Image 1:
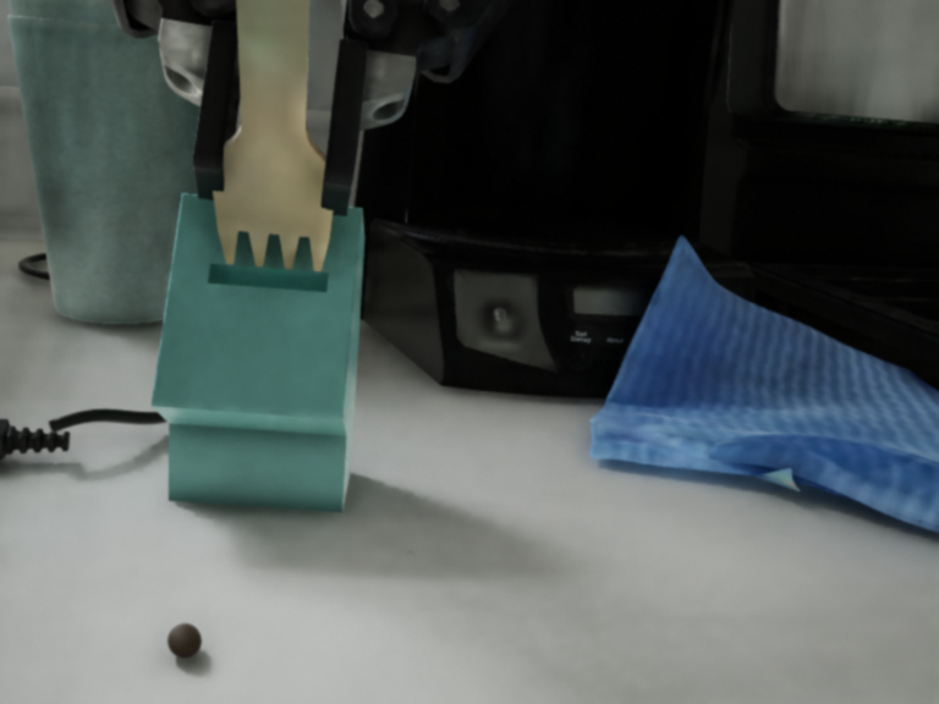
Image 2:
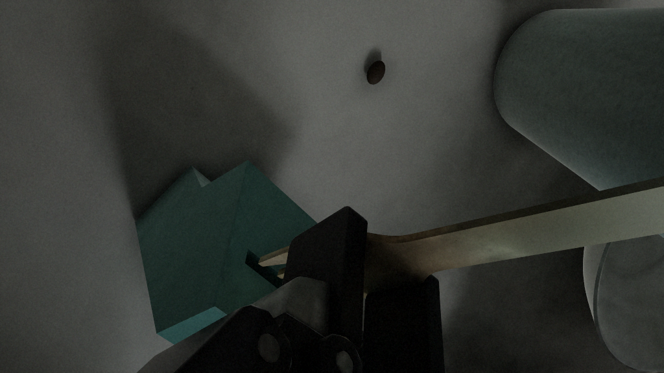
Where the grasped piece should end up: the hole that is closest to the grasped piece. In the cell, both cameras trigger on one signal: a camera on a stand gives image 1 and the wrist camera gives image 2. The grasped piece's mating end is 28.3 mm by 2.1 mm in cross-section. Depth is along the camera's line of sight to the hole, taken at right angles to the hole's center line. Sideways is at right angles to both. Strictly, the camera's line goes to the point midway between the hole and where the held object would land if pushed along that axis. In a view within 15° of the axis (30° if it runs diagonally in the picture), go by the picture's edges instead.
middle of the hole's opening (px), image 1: [268, 278]

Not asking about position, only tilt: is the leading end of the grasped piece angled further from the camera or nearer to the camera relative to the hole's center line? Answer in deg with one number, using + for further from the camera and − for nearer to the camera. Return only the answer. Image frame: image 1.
-14.6

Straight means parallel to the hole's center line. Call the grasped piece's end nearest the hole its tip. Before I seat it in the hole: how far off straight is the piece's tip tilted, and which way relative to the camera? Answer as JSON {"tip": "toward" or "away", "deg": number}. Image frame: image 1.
{"tip": "toward", "deg": 14.6}
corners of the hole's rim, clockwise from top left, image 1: [210, 263], [328, 272], [326, 292], [207, 283]
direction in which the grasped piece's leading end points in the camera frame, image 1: [-0.16, 0.54, 0.83]
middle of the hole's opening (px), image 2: [281, 283]

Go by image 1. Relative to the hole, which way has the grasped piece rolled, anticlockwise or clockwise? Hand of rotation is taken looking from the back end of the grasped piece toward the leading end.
anticlockwise
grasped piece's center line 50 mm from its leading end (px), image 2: [419, 254]
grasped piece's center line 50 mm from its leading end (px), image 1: [274, 128]
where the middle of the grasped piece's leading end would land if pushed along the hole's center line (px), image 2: [276, 285]
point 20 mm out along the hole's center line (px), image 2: [332, 260]
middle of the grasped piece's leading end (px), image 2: [289, 280]
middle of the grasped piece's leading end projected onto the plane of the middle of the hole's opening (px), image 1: [276, 271]
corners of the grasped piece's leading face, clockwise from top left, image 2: [259, 256], [318, 295], [316, 302], [257, 263]

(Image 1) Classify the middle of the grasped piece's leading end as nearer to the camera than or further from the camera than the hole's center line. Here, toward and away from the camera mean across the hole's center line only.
further

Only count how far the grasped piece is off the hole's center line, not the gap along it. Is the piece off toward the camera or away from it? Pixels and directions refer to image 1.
away

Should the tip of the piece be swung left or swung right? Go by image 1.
It should be swung right.

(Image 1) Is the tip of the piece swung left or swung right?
It's swung left.
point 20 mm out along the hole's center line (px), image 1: [258, 251]
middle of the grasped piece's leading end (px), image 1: [274, 264]
